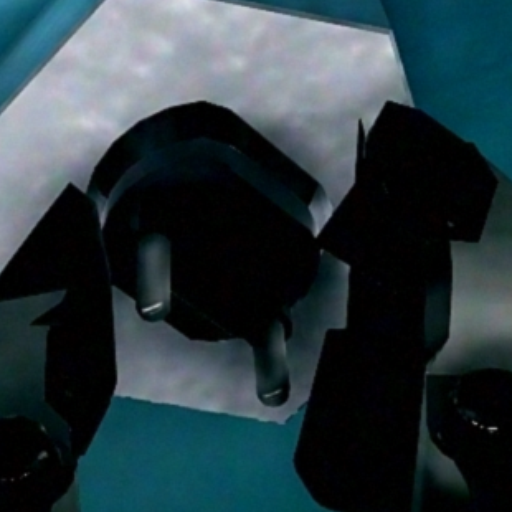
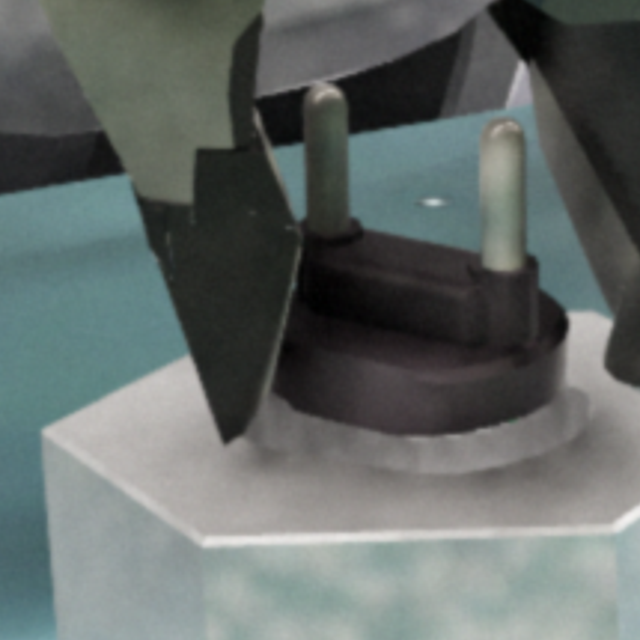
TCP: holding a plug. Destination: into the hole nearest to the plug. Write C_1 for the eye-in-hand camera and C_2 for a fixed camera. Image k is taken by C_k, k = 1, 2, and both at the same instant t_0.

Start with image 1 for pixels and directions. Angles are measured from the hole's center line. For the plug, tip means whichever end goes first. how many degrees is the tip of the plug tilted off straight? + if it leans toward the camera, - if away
+5.3°
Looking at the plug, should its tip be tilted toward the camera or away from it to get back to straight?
away
